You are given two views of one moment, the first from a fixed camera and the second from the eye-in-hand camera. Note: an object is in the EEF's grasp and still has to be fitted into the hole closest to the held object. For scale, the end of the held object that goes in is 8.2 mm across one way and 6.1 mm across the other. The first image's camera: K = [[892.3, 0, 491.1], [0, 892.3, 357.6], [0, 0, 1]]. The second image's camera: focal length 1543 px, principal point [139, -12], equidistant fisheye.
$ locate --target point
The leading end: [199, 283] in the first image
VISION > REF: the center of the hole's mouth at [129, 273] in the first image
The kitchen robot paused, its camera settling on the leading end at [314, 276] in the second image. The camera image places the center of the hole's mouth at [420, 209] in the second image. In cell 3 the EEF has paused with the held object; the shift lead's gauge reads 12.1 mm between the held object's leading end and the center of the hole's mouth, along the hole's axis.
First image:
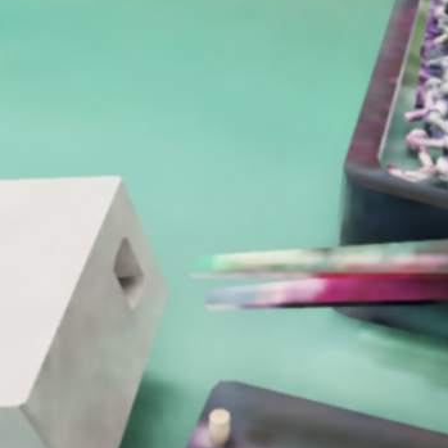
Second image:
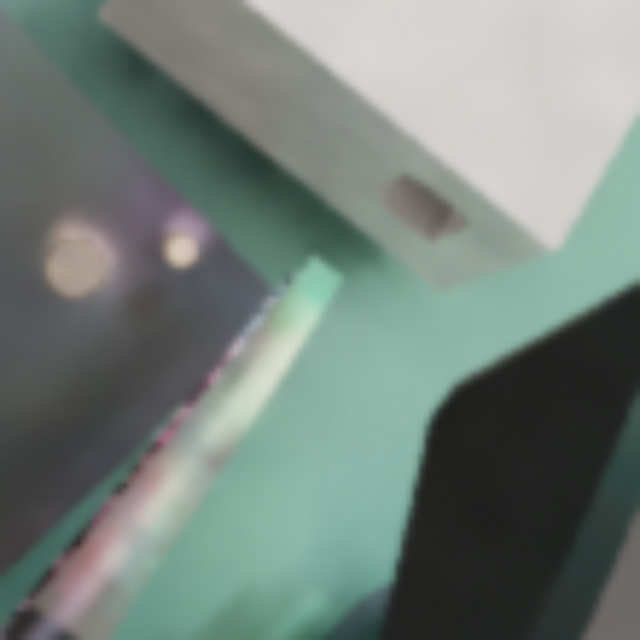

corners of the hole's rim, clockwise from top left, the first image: [125, 232], [145, 279], [133, 313], [111, 266]
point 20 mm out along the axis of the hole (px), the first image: [261, 268]
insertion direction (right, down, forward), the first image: [-1.00, 0.03, 0.01]
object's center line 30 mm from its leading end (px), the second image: [113, 560]
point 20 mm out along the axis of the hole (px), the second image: [300, 384]
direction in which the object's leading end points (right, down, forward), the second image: [0.57, -0.70, 0.42]
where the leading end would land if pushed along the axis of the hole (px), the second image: [387, 171]
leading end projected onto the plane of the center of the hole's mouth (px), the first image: [116, 286]
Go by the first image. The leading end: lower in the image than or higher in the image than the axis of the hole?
lower
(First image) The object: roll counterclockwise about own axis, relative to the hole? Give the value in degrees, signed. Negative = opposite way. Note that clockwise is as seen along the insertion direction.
5
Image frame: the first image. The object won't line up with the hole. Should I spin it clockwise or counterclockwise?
Spin it 5° clockwise.
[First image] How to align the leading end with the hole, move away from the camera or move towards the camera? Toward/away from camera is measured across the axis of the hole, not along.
away
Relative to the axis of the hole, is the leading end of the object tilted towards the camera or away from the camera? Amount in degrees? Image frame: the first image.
away, 1 deg
